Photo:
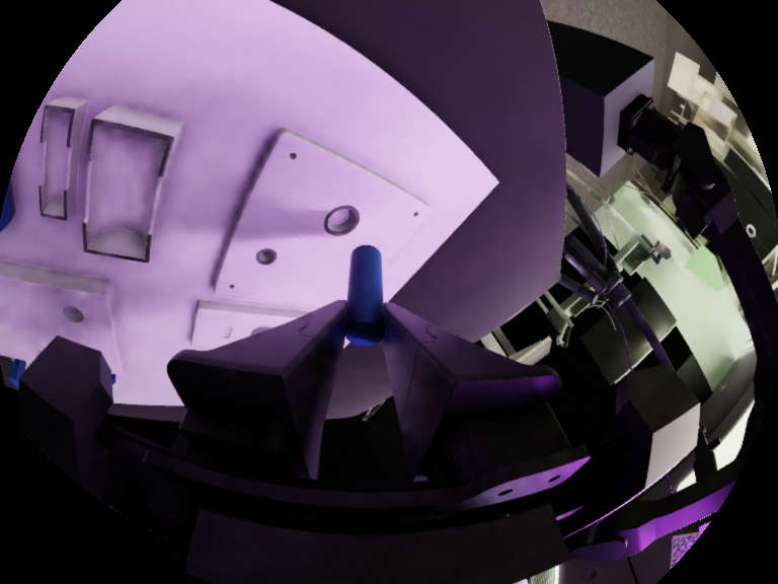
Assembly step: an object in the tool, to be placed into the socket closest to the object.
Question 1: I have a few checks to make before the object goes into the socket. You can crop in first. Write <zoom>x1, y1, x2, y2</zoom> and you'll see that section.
<zoom>280, 170, 460, 350</zoom>
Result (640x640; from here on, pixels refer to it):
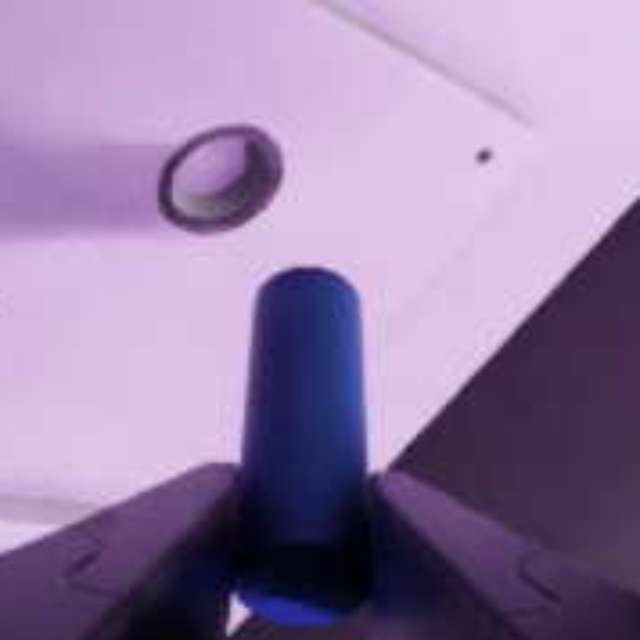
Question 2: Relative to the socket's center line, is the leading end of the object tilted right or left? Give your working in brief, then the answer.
Leading end at (307, 308)
30 mm back along its center line: (303, 460)
If it were straight, that would be at (392, 465)
The difference has a component of 74.7 px left
At about 7.87 px/mm, that's 74.7 / 7.87 = 9.5 mm
Its rear end leans asin(9.5 / 30) = 18° that way, so its leading end points right
Final answer: Right
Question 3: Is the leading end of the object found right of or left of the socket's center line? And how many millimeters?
2.6 mm right
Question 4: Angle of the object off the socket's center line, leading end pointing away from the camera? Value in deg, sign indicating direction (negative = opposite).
15
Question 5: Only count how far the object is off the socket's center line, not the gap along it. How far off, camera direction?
4.1 mm too far from the camera.
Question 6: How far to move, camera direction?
4.1 mm toward the camera.
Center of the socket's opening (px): (221, 181)
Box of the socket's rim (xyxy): [171, 137, 270, 222]
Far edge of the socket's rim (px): (239, 214)
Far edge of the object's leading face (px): (323, 347)
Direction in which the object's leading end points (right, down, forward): [-0.04, -0.72, 0.69]
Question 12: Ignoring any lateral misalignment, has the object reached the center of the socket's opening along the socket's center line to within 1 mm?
No
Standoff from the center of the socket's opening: 29.4 mm
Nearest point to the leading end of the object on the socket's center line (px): (283, 300)
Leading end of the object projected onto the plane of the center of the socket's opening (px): (244, 189)
